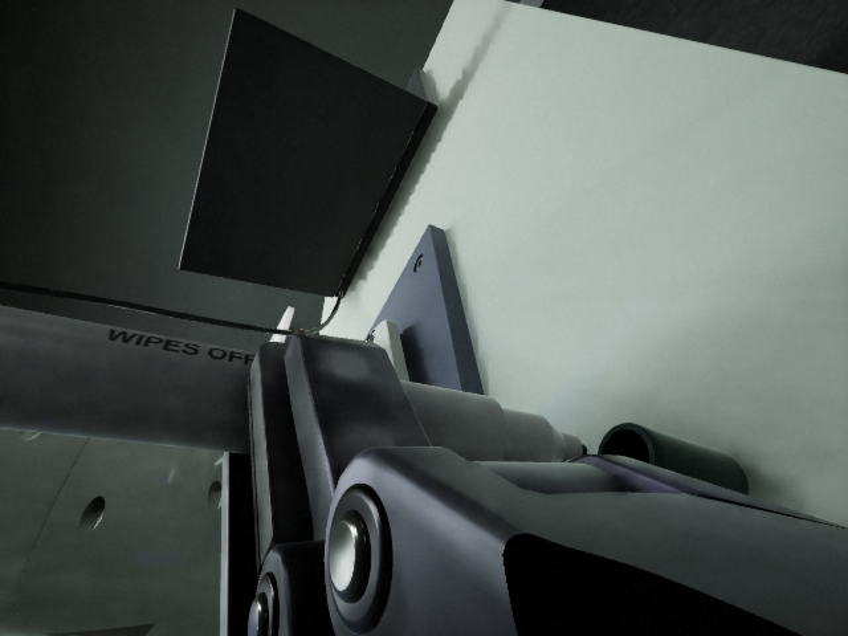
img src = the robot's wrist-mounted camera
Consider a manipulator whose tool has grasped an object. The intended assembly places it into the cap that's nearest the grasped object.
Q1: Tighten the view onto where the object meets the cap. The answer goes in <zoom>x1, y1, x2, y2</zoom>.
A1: <zoom>460, 320, 720, 580</zoom>
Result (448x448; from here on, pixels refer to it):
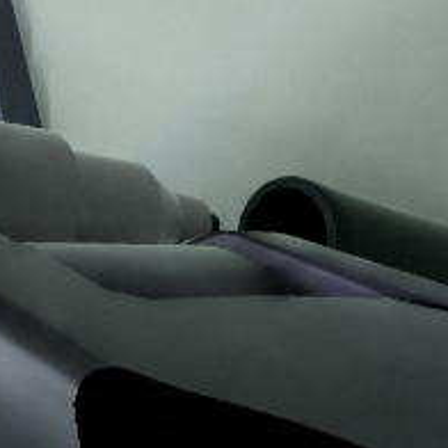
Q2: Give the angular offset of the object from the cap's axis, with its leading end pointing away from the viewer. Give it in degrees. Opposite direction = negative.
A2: 3
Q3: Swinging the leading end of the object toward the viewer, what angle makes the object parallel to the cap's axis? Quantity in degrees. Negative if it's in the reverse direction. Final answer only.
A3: 3
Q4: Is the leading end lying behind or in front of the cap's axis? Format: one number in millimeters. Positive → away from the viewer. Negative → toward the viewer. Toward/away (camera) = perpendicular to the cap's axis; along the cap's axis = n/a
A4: 6
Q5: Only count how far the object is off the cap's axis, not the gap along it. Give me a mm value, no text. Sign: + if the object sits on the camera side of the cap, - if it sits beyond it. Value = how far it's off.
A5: -6
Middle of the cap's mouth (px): (283,238)
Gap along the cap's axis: 7 mm
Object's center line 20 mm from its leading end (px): (103,208)
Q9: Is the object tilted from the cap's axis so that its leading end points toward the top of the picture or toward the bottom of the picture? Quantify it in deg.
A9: Up, 5°
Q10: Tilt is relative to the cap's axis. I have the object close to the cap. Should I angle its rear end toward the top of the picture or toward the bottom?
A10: Top
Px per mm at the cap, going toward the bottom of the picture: 7.4
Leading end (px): (215,225)
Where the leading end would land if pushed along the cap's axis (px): (249,235)
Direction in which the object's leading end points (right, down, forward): [0.89, 0.23, 0.40]
